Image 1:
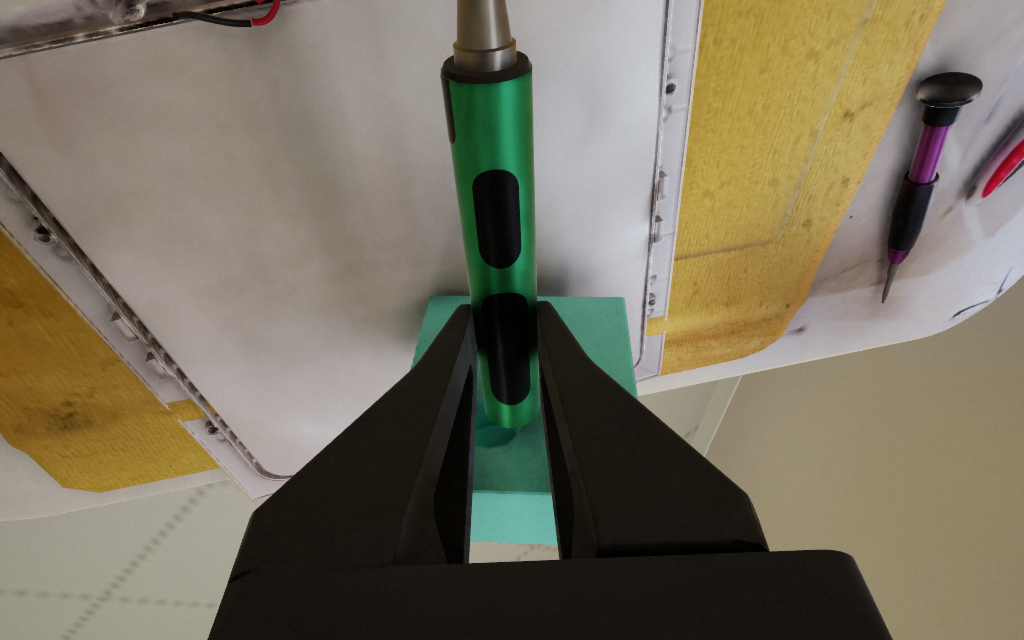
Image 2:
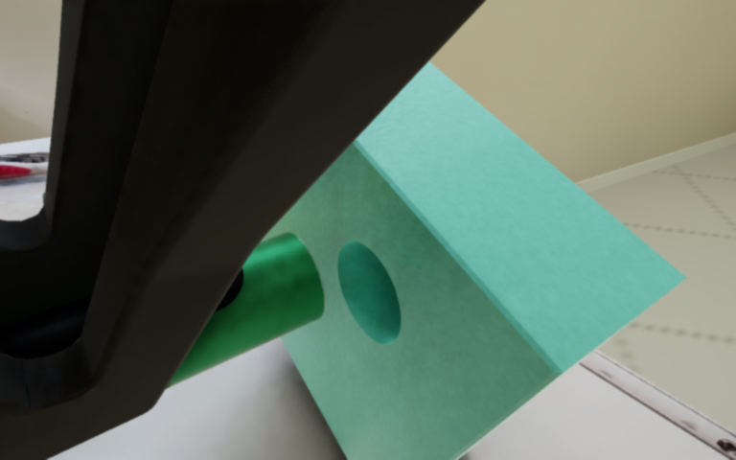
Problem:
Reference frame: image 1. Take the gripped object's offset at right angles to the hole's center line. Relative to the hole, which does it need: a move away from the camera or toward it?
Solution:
away
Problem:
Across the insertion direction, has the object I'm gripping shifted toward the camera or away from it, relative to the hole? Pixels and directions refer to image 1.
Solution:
It has shifted toward the camera.
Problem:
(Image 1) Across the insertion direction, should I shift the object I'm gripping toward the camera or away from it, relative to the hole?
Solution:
I should shift it away from the camera.
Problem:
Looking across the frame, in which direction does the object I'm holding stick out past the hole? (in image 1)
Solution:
To the right.
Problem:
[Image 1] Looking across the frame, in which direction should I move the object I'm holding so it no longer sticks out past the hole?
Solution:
To the left.
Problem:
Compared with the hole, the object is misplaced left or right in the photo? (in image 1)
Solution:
Right
